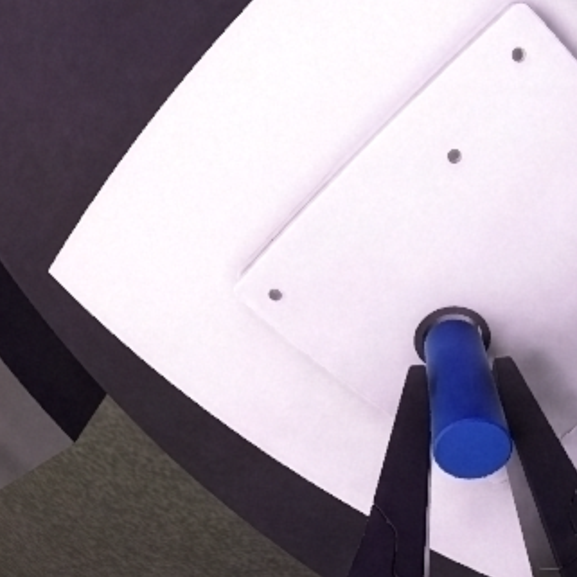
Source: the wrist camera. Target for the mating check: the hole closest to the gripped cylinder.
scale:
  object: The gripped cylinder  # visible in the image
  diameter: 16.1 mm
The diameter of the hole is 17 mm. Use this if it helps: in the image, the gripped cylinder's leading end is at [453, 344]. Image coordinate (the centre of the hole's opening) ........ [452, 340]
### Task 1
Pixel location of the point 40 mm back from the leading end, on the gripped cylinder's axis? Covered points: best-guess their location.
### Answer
[468, 426]

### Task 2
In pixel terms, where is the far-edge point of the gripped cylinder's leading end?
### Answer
[458, 368]

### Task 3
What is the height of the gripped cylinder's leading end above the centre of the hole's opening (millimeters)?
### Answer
3.1 mm

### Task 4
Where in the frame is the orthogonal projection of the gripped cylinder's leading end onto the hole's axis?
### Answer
[453, 345]

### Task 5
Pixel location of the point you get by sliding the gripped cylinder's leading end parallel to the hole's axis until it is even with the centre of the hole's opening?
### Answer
[452, 338]

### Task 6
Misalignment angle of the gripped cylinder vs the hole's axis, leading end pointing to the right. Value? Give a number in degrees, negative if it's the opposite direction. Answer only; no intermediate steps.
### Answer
0.8

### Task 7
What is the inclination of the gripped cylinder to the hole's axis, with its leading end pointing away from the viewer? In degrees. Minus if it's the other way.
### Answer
4.8
